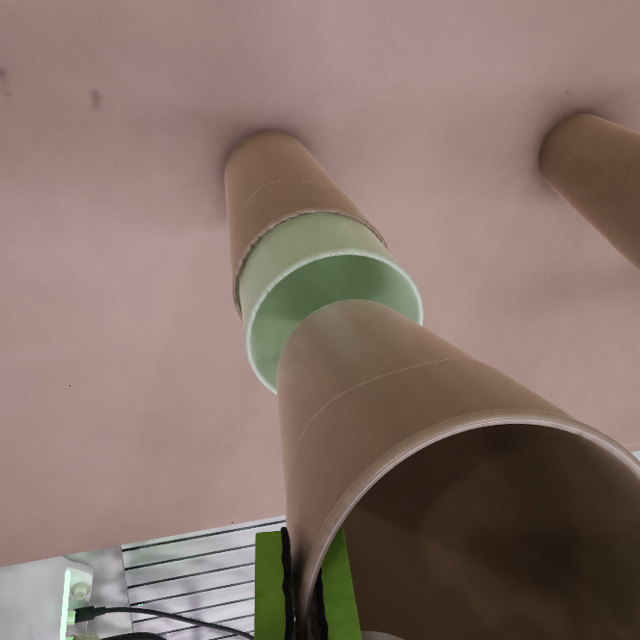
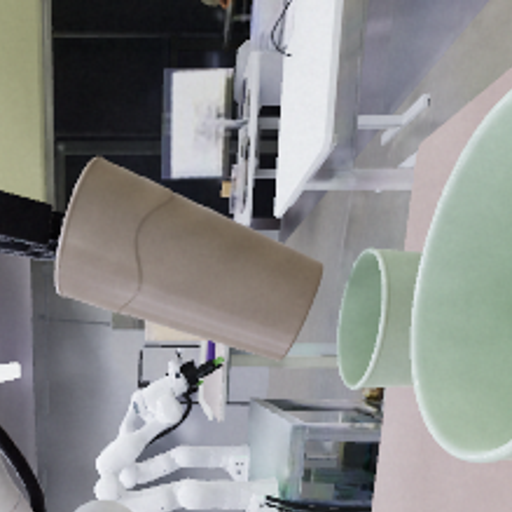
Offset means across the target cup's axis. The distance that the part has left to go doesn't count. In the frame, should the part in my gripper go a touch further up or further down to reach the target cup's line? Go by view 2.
down
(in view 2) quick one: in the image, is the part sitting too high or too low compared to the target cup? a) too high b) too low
a
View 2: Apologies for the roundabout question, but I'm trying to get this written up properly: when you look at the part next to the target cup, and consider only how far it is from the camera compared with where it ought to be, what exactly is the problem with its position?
It's too far from the camera
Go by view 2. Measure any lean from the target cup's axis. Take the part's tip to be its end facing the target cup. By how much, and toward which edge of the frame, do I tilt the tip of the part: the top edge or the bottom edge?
19° toward the top edge
